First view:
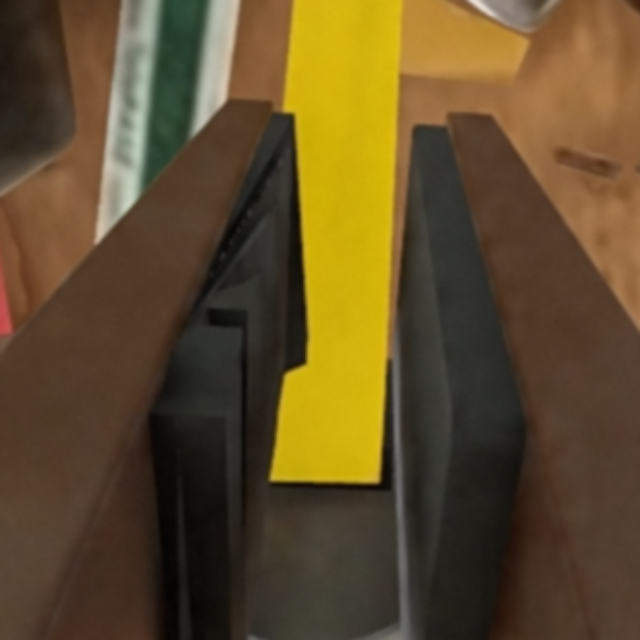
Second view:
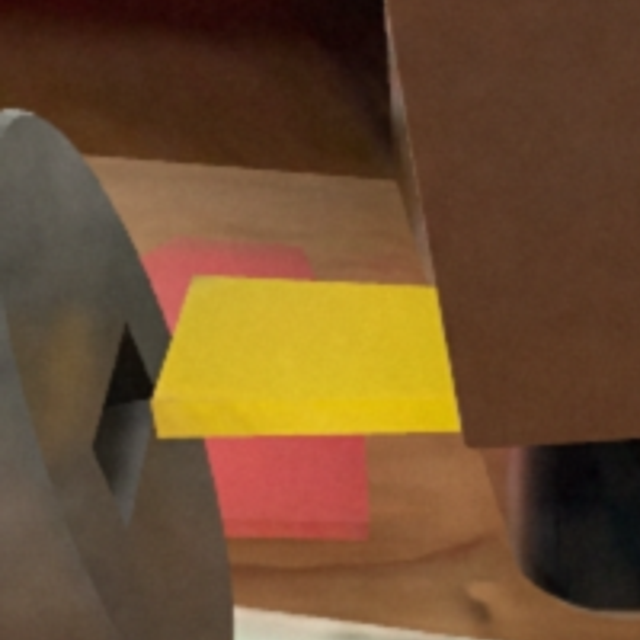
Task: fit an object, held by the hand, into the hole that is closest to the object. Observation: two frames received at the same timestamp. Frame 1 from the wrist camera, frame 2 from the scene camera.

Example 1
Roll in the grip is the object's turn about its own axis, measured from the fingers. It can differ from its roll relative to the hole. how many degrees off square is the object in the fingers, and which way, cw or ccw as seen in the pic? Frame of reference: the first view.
6° ccw

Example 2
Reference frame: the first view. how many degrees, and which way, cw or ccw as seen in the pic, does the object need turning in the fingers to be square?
6° cw

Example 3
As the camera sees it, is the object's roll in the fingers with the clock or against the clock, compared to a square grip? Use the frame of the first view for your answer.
against the clock

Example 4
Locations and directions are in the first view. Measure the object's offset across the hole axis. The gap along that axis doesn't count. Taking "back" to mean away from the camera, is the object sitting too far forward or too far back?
too far forward

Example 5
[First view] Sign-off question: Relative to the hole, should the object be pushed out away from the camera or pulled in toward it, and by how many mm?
Out away from the camera, 4 mm

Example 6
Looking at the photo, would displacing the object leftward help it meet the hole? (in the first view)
No

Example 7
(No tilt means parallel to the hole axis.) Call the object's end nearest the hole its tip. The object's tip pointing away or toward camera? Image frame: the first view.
toward

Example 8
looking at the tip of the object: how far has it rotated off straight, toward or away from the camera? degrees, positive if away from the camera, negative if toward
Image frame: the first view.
-11°

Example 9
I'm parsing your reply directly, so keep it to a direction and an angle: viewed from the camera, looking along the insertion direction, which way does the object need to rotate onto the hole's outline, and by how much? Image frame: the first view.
clockwise 7°

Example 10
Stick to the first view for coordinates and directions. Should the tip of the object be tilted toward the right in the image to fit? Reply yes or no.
yes

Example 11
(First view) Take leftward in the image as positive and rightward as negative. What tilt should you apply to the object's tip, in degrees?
-7°

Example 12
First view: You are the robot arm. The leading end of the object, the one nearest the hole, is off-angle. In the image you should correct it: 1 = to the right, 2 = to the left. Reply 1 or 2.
1
